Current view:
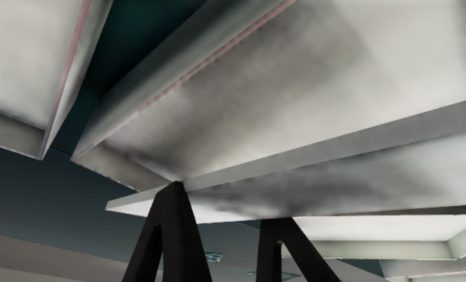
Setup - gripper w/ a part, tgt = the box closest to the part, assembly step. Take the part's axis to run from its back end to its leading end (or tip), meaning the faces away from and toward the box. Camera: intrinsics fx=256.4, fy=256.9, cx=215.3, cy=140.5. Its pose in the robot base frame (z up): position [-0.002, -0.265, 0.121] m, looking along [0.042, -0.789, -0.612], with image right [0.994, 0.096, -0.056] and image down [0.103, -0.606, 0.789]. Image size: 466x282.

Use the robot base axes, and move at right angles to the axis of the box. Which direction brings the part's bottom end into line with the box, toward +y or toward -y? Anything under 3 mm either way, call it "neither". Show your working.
Move to the right ≈ 10.5 mm, along [0.97, 0.23, 0.00]
Move further from the camera ≈ 1.7 mm, along [0.23, -0.97, 0.00]
y: 10.5 × 0.23 + 1.7 × -0.97 = 0.8 mm
Answer: neither

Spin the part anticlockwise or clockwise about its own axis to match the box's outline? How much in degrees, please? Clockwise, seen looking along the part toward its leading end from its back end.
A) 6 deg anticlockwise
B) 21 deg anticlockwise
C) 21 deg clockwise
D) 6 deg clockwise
D

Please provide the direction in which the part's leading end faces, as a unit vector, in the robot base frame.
[0.00, 0.23, -0.97]

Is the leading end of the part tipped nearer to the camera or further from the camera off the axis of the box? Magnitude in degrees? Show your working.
If it were straight, the part would be seen about 64° from end-on
It's seen about 77° from end-on
Its back end leans 77 - 64 = 13° further from the camera, so its leading end points nearer to the camera
Answer: Nearer, 13 deg

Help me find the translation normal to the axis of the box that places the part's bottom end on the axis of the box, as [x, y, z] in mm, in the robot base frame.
[10.6, 0.8, 0.0]

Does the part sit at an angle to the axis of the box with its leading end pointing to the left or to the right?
Right

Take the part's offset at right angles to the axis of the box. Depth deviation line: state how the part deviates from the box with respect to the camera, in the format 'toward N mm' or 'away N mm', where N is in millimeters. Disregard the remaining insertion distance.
toward 1.7 mm

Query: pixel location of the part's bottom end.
(243, 195)

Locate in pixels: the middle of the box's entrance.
(264, 152)

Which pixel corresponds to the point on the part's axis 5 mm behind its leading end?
(242, 207)

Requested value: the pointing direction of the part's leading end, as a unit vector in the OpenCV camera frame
[0.07, -0.91, 0.42]

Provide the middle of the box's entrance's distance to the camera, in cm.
12.7 cm

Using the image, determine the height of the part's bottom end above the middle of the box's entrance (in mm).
23.3 mm

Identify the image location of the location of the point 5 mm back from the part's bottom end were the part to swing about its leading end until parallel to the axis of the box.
(243, 206)

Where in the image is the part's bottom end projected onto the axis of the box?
(267, 196)

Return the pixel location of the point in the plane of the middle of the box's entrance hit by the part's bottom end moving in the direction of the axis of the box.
(242, 151)
